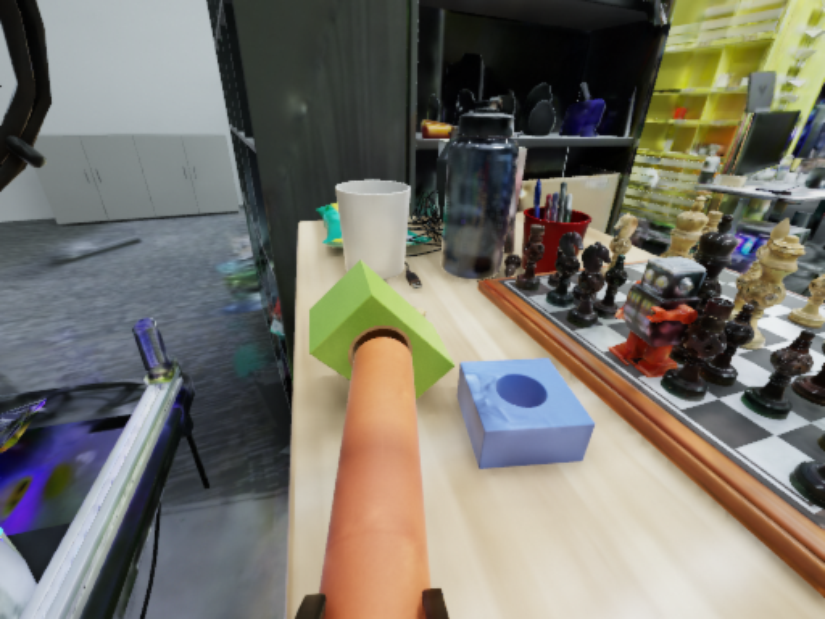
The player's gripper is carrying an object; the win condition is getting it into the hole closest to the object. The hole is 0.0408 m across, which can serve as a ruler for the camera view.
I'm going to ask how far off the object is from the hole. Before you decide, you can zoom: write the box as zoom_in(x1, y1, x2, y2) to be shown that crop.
zoom_in(270, 250, 620, 600)
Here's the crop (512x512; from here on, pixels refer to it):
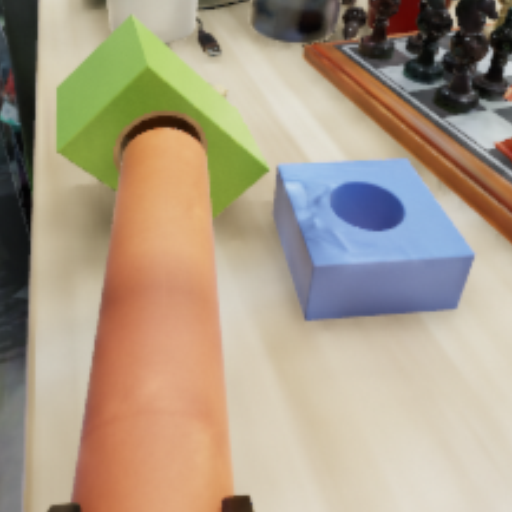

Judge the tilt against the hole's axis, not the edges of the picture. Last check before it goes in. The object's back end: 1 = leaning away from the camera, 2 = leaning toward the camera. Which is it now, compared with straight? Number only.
2

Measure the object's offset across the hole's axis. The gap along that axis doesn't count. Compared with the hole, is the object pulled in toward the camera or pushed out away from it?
Pulled in

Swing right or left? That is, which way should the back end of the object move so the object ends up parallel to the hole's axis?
Right

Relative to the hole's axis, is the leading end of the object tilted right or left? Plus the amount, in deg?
10.3 deg right

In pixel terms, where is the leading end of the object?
(164, 163)

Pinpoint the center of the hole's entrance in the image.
(161, 151)

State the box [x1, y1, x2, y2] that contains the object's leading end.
[121, 127, 207, 197]

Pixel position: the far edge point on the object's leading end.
(173, 196)

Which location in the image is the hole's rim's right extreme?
(201, 139)

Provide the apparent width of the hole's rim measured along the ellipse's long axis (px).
85

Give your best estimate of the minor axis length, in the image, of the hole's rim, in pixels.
68

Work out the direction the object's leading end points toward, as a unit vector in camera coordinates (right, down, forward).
[-0.05, -0.47, 0.88]

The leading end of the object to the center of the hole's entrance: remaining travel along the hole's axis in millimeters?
26.3 mm

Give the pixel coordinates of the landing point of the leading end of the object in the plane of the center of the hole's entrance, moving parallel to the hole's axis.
(155, 131)
